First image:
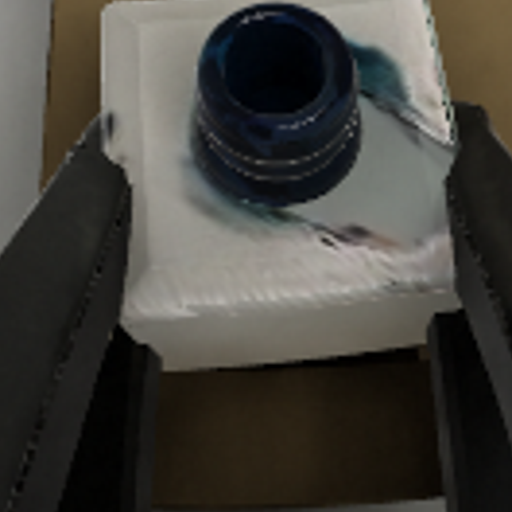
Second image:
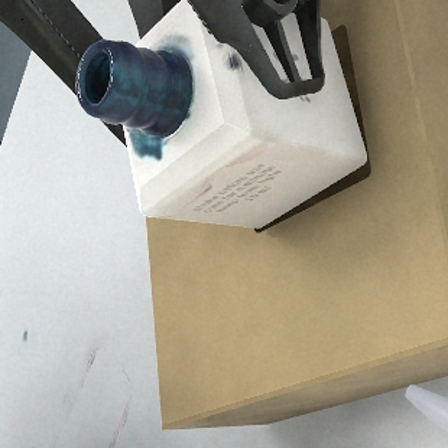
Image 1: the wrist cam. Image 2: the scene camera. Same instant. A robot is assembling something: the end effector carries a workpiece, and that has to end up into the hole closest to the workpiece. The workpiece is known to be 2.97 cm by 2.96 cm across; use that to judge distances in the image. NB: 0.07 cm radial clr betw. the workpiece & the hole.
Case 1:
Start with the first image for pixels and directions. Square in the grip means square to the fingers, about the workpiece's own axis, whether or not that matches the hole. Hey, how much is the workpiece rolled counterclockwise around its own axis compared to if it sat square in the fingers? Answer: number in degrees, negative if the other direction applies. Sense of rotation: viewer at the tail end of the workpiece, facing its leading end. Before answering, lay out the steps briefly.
Across its leading end, its midline runs from (145, 240) to (424, 211)
Square in the fingers, that would run from (145, 227) to (425, 224)
So it's rolled about 6° counterclockwise
=> 6
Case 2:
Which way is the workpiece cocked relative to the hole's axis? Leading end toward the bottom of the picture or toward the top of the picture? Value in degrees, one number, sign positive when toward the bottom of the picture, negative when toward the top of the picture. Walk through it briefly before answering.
Leading end at (285, 228)
30 mm back along its center line: (278, 123)
If it were straight, that would be at (285, 150)
The difference has a component of 27.8 px toward the top of the picture
At about 11.62 px/mm, that's 27.8 / 11.62 = 2.4 mm
Its tail end leans asin(2.4 / 30) = 5° that way, so its leading end points toward the bottom of the picture
=> 5
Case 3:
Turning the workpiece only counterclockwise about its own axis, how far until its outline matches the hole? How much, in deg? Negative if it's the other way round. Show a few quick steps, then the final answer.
Across its leading end, its midline runs from (145, 240) to (424, 211)
Matched to the hole, that would run from (145, 231) to (425, 220)
So it's rolled about 4° counterclockwise
=> -4
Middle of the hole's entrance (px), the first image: (289, 229)
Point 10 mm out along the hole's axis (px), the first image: (290, 208)
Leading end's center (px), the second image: (293, 127)
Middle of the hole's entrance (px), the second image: (298, 132)
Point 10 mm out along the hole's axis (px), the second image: (258, 118)
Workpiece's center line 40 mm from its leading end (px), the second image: (101, 78)
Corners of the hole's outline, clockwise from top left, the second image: (237, 96), (345, 21), (372, 175), (255, 235)
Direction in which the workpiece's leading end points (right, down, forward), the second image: [0.64, 0.05, 0.77]
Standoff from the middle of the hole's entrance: 1.6 mm
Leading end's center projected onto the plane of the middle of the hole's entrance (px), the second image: (300, 130)
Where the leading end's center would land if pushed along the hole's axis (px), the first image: (285, 232)
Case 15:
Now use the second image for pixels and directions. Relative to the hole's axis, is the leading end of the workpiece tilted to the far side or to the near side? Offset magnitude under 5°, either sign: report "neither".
neither
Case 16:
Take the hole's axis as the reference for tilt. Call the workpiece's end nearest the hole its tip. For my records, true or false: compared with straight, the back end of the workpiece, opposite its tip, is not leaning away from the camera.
True
